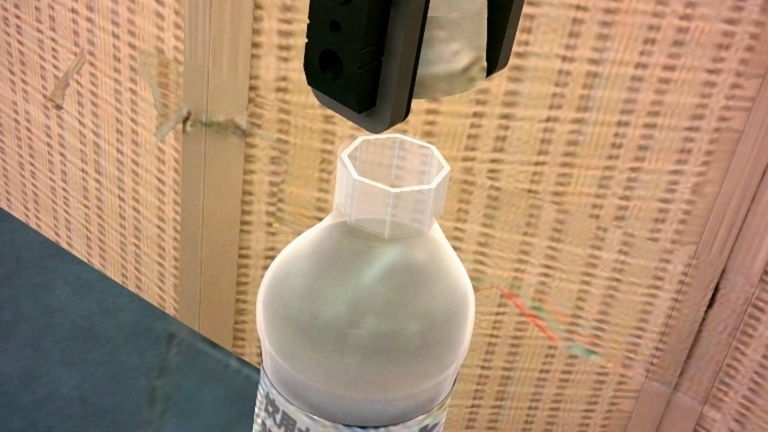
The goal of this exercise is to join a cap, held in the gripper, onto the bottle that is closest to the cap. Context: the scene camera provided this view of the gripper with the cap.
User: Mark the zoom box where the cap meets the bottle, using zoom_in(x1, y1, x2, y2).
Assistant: zoom_in(300, 0, 540, 240)
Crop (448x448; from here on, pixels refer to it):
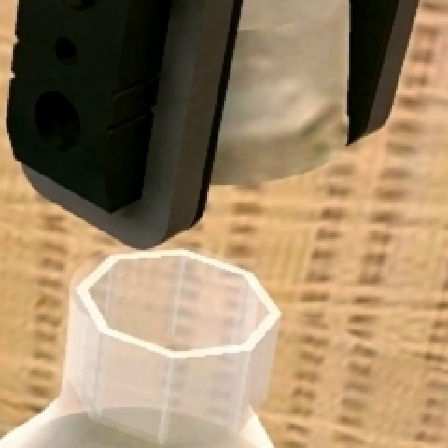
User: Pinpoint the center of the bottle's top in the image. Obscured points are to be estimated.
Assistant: [178, 301]
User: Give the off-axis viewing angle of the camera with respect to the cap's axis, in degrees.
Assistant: 69°
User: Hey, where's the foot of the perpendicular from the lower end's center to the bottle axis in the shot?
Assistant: [203, 124]
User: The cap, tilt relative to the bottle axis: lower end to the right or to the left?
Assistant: Right
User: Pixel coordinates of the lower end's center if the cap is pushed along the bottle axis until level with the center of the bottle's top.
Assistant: [187, 310]
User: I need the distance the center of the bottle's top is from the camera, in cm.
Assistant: 22.8 cm
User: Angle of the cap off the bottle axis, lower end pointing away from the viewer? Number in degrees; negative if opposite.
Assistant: -5
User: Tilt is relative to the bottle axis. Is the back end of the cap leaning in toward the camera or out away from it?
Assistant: away
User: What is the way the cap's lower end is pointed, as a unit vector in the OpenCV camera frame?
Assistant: [0.00, 0.87, 0.49]
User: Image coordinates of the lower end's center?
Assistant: [213, 133]
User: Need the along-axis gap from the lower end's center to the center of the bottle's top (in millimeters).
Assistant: 24.8 mm
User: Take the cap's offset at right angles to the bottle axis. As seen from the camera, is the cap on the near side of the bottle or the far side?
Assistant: near
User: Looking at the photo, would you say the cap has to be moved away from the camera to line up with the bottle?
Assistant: Yes
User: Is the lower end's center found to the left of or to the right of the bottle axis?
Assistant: Right
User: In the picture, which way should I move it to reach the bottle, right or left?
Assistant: left
